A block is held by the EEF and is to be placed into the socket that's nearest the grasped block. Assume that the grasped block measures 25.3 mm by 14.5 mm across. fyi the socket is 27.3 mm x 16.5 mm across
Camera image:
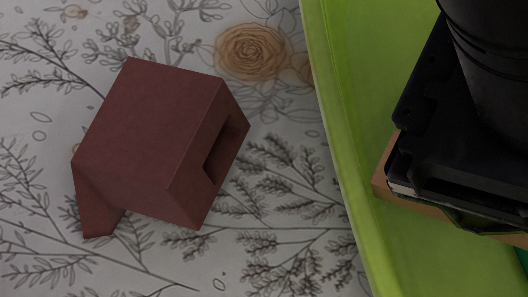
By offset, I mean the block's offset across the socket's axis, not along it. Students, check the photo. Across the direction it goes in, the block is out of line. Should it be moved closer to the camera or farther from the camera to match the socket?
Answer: Closer
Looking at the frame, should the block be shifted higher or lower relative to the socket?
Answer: Lower
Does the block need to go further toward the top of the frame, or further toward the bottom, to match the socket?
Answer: Further toward the bottom
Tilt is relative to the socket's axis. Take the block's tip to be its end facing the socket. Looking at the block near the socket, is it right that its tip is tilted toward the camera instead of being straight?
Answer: Yes
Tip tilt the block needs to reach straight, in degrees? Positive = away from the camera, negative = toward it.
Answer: +5°
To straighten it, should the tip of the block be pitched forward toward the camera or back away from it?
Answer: The tip should be pitched back away from the camera.
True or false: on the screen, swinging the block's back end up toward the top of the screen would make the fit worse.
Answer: False
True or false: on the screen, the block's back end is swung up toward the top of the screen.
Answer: False
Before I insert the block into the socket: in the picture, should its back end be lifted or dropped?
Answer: Lifted
